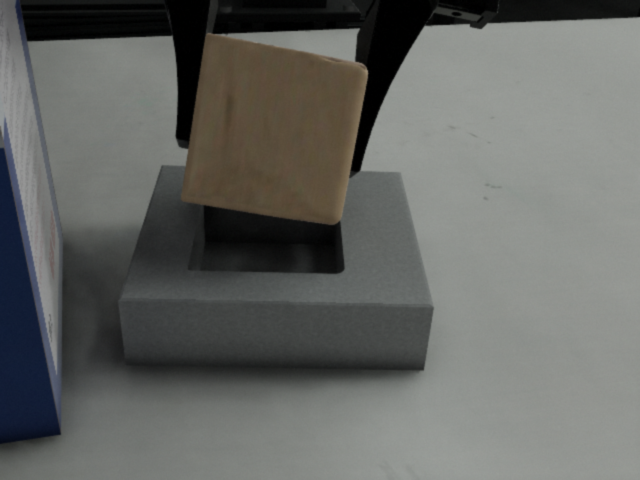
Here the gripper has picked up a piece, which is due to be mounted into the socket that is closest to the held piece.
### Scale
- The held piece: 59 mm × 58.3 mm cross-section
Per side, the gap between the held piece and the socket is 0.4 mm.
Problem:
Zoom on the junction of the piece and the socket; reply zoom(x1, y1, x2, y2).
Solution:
zoom(70, 0, 390, 320)
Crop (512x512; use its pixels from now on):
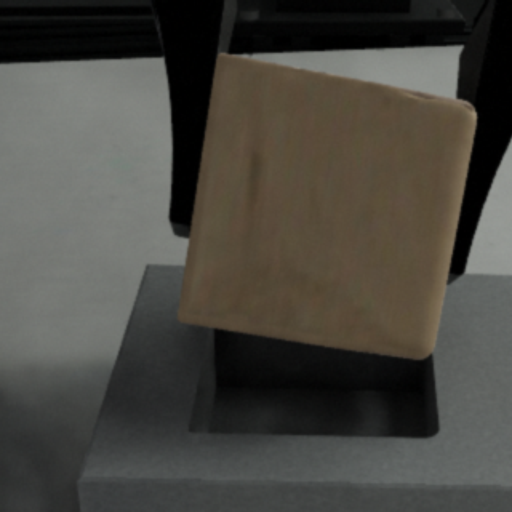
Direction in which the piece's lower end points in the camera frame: [-0.18, 0.97, 0.16]
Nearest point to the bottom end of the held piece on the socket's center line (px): (318, 323)
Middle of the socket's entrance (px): (318, 369)
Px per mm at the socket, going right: 3.9
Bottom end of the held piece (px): (304, 326)
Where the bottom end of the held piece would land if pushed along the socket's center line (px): (304, 373)
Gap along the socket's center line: 13.8 mm
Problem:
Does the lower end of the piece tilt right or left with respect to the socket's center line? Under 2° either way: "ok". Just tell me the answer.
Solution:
Left
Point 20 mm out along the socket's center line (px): (319, 301)
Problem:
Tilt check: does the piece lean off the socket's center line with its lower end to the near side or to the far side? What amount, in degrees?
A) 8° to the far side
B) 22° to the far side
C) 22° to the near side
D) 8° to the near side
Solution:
C
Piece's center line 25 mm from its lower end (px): (321, 227)
